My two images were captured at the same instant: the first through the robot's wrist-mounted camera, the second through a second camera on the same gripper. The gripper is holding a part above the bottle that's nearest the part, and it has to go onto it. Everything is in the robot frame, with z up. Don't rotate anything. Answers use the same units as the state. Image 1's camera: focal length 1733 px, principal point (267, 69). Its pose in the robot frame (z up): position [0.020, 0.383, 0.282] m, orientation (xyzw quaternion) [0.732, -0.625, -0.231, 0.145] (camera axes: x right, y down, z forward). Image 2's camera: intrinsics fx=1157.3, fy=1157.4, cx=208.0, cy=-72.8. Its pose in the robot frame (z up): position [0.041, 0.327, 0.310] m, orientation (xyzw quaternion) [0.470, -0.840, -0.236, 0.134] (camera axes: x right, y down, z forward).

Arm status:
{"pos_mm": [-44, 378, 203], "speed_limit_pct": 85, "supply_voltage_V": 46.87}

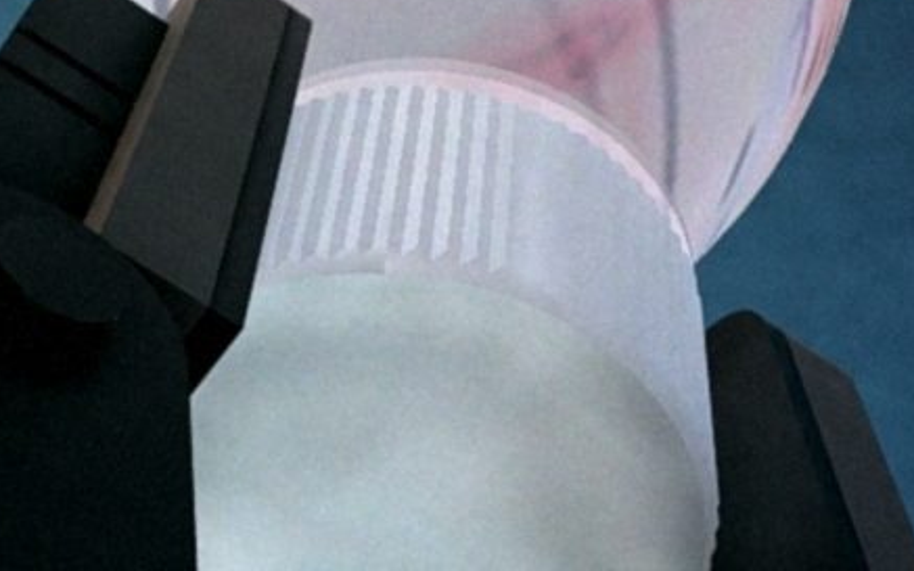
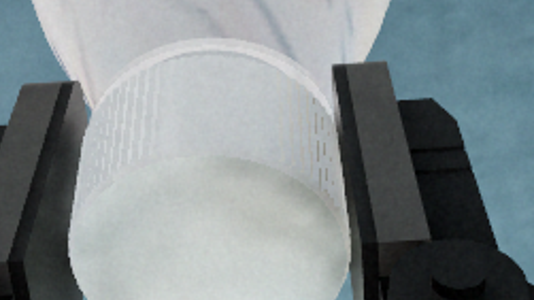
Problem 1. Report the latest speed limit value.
85%
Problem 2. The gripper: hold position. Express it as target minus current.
[0, 0, 0]
